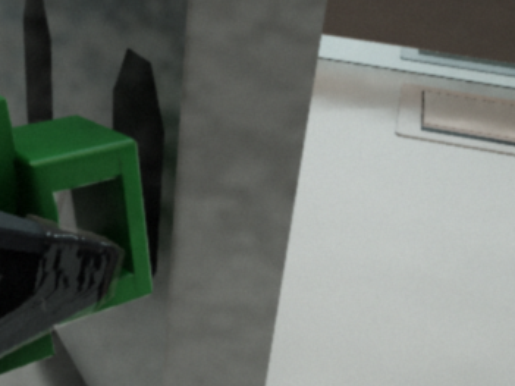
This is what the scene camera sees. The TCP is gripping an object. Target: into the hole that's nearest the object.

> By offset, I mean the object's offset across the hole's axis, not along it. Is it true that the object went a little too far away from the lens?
No

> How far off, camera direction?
7.1 mm too close to the camera.

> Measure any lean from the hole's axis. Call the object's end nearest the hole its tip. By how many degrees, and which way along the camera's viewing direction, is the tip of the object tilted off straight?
4° away from the camera

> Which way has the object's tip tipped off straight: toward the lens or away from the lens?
Away from the lens, by 4°.
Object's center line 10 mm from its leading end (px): [65, 217]
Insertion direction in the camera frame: [0.87, -0.17, 0.45]

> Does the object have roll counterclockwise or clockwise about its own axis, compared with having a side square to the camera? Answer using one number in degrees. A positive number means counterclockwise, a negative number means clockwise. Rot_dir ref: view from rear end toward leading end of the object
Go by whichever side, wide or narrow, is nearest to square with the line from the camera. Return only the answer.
-22
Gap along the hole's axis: 6.3 mm
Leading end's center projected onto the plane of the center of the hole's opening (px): [151, 199]
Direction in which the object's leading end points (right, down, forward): [0.82, -0.30, 0.49]
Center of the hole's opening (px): [134, 179]

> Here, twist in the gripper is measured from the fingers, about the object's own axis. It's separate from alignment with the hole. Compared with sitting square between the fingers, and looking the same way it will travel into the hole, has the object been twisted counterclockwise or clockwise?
counterclockwise

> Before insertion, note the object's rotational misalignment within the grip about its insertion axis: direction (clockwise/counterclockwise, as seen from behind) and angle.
Counterclockwise, 8°
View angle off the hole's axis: 69 degrees

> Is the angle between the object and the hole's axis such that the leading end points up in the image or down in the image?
Up

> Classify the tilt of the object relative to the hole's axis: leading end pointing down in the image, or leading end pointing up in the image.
Up
